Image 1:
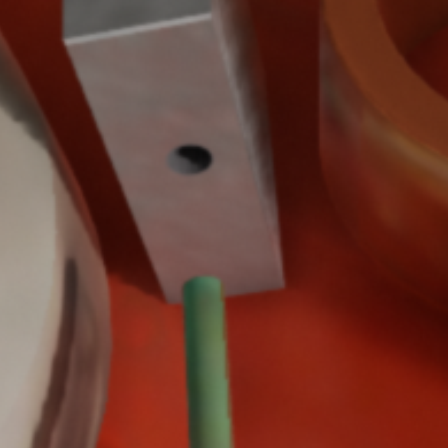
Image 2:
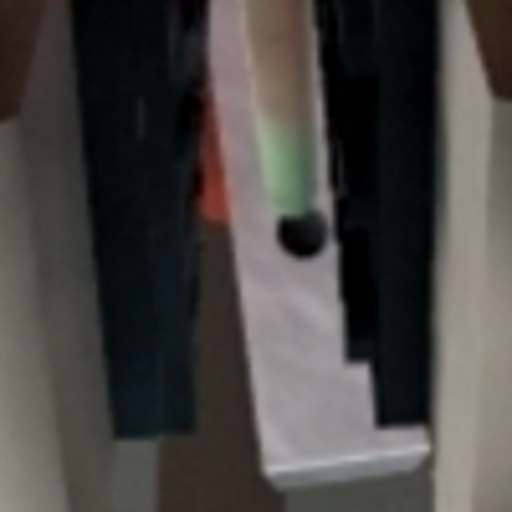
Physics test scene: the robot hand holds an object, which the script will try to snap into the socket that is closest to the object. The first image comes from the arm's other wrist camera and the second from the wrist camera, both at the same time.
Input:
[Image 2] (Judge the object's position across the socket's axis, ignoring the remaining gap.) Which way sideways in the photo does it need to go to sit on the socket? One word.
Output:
right
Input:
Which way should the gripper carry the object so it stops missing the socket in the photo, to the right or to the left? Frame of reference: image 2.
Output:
It should carry it to the right.
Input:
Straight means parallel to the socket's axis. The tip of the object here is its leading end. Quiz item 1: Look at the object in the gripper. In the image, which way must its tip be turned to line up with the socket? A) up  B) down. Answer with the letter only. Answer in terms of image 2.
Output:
A
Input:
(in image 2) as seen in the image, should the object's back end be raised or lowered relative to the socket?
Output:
it should be lowered.
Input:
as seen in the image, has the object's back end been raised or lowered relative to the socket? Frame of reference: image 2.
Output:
it's been raised.
